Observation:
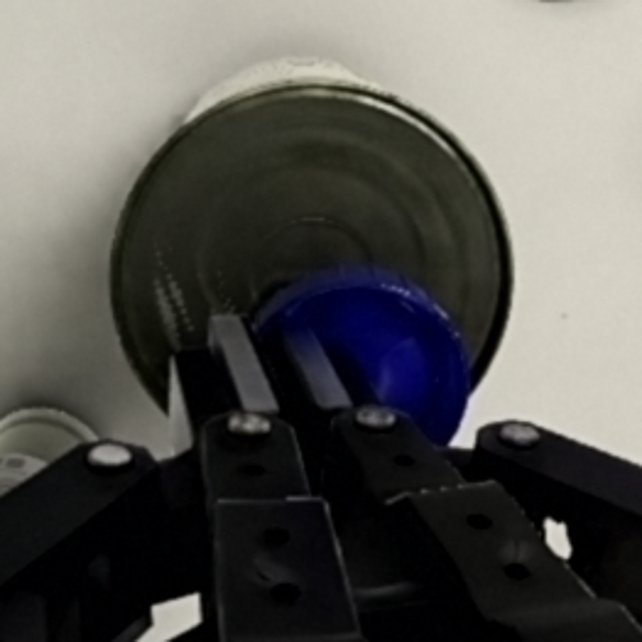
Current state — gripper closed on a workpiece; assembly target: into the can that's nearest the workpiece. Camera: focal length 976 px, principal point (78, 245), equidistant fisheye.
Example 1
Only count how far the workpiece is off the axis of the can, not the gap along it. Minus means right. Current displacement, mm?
-4.0 mm
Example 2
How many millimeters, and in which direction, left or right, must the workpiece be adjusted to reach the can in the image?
4.0 mm, left
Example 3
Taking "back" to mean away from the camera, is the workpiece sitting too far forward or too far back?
too far back
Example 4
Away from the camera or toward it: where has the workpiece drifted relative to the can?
Away from it
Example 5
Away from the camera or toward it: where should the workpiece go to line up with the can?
Toward it
